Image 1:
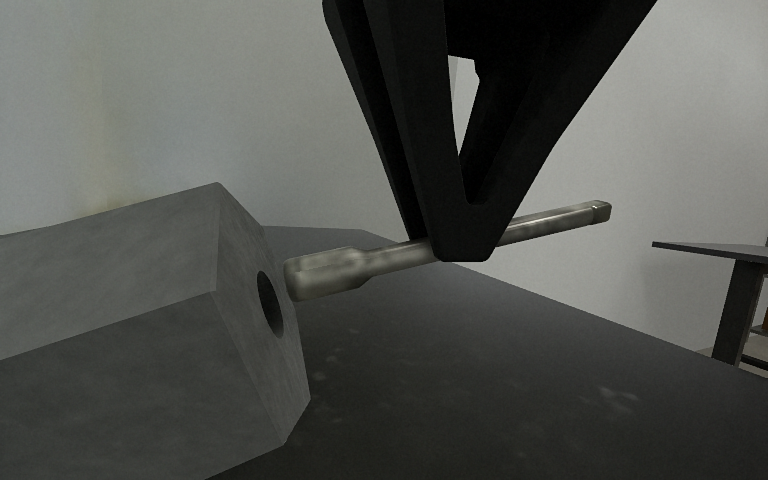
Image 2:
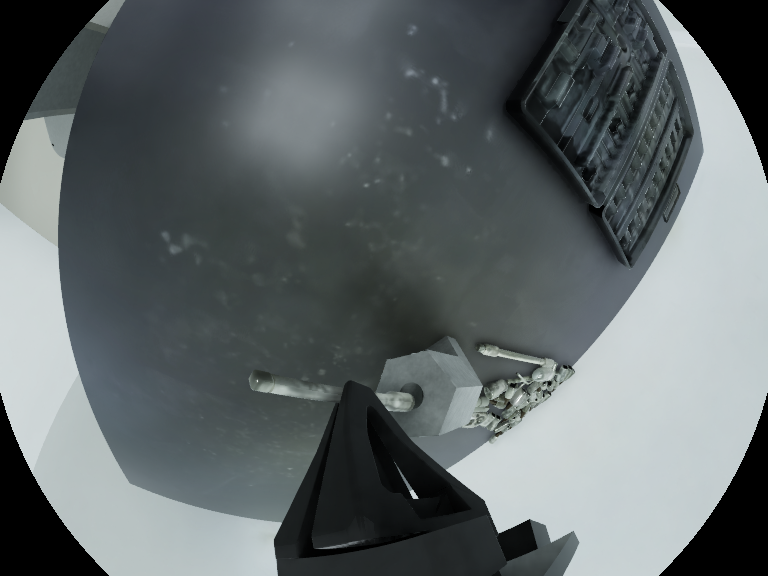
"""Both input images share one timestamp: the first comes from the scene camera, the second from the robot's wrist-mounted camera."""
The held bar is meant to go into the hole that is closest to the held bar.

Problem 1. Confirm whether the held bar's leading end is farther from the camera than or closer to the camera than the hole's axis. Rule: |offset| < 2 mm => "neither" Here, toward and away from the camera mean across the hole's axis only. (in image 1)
neither
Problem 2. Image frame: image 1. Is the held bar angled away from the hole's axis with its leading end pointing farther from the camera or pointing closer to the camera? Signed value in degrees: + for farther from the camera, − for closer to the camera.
-2
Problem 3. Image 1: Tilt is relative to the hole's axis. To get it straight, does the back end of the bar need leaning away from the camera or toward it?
Toward the camera
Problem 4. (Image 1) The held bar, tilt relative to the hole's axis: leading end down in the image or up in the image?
Up
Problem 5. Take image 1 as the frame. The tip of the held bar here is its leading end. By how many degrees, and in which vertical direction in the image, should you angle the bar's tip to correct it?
6° down
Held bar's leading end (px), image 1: [287, 282]
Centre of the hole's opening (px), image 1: [271, 304]
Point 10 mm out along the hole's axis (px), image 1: [311, 290]
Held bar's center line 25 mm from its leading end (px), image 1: [383, 260]
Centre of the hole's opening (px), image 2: [411, 395]
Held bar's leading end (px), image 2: [408, 402]
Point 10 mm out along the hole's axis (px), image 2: [402, 396]
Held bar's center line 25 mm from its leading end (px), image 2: [381, 400]
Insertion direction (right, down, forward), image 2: [0.58, 0.30, 0.76]
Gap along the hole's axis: 5.0 mm
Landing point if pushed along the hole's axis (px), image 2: [412, 402]
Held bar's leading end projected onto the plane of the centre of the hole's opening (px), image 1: [266, 288]
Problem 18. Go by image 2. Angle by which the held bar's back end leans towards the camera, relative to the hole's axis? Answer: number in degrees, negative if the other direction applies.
-3
